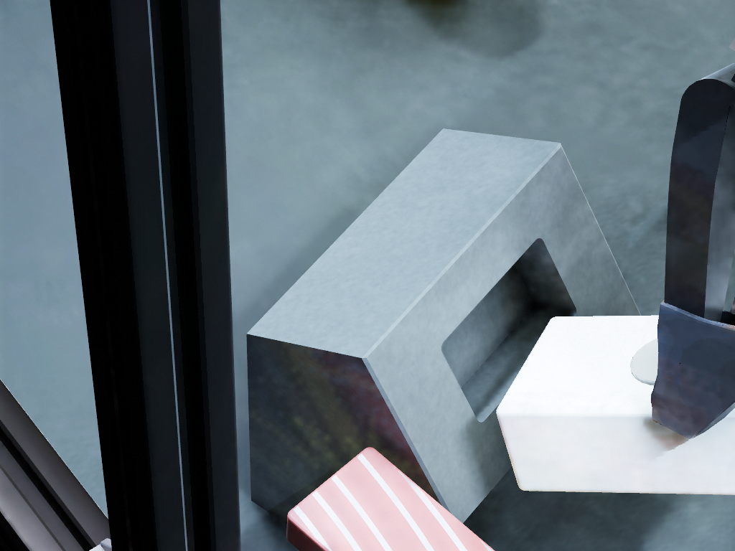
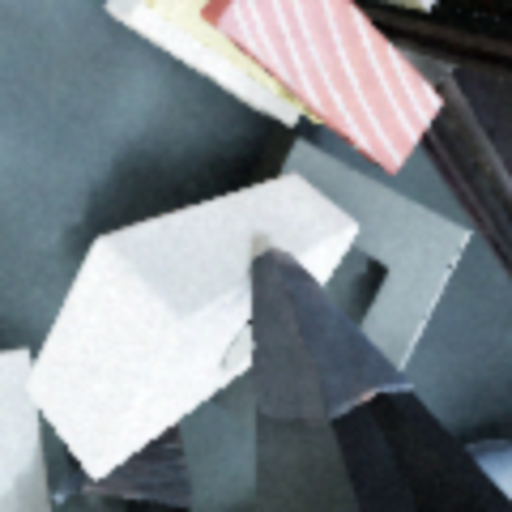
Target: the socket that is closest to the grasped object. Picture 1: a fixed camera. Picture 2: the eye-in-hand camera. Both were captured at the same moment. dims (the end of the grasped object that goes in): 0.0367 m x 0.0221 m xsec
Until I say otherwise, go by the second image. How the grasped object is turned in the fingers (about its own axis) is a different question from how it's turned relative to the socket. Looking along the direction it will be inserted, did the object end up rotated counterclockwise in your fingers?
Yes
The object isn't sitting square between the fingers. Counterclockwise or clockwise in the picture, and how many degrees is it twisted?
Counterclockwise, 19°
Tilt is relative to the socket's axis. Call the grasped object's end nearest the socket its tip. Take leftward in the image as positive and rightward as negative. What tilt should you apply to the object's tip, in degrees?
15°
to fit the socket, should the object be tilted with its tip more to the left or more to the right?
left
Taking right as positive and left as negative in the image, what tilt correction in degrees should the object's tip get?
-15°
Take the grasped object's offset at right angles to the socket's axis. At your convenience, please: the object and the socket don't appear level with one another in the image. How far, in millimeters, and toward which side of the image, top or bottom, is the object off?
Toward the top, 14.3 mm
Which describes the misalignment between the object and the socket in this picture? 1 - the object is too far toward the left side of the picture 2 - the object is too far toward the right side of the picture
1
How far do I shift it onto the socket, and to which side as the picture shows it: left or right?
3.4 mm to the right
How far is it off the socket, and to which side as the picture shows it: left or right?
3.4 mm to the left
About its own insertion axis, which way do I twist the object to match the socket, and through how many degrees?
Counterclockwise, through 8 degrees.
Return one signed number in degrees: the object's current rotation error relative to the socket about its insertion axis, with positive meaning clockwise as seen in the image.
8
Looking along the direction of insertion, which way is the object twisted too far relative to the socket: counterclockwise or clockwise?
clockwise
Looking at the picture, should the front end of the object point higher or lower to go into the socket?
lower
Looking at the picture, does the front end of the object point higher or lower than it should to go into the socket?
higher
